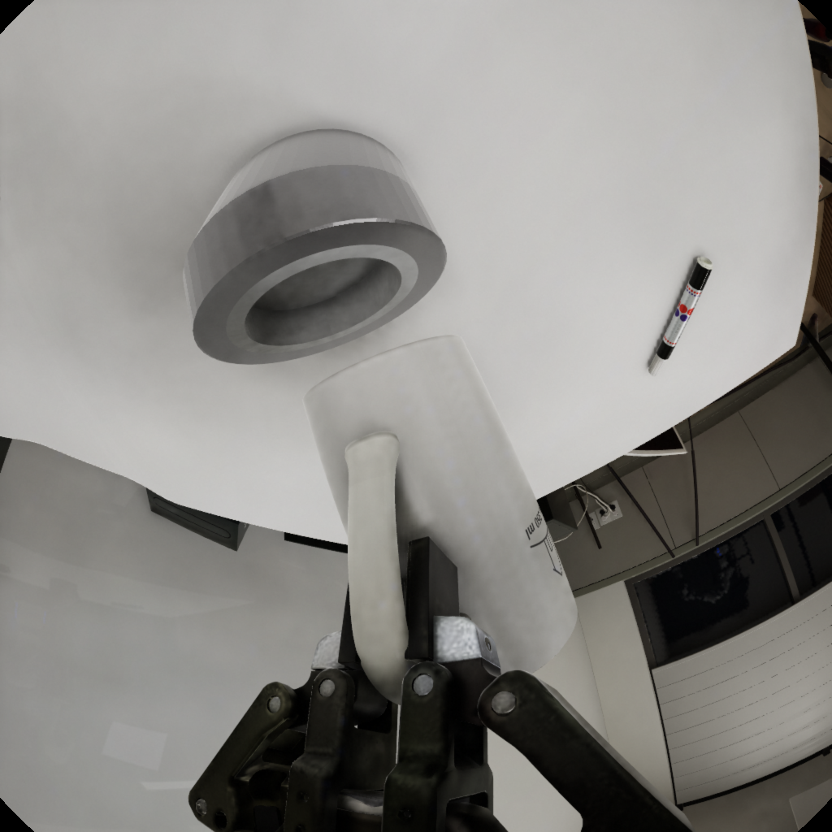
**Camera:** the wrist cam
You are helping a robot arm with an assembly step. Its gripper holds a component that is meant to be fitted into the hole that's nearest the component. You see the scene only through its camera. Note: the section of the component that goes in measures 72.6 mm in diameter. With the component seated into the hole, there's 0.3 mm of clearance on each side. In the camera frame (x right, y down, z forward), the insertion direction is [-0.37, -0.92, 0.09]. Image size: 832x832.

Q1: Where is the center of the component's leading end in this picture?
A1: [382, 369]
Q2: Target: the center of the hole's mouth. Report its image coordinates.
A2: [324, 307]
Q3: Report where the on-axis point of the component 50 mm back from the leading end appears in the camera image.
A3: [427, 482]
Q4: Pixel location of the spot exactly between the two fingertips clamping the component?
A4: [406, 559]
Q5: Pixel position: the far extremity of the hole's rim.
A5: [337, 333]
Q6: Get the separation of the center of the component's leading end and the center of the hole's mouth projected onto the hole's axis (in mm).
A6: 37.1 mm
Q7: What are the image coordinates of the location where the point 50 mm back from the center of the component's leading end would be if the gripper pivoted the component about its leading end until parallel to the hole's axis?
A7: [427, 483]
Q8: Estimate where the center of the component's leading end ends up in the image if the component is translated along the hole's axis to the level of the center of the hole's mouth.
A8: [352, 292]
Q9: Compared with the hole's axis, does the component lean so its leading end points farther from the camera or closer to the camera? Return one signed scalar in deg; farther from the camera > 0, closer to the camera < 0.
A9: -5
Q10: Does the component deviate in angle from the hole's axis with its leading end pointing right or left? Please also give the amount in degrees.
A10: 0 degrees
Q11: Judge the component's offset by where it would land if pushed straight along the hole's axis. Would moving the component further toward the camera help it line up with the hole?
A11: No
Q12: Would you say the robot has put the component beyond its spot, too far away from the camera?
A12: No
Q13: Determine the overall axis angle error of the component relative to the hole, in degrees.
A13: 5 degrees
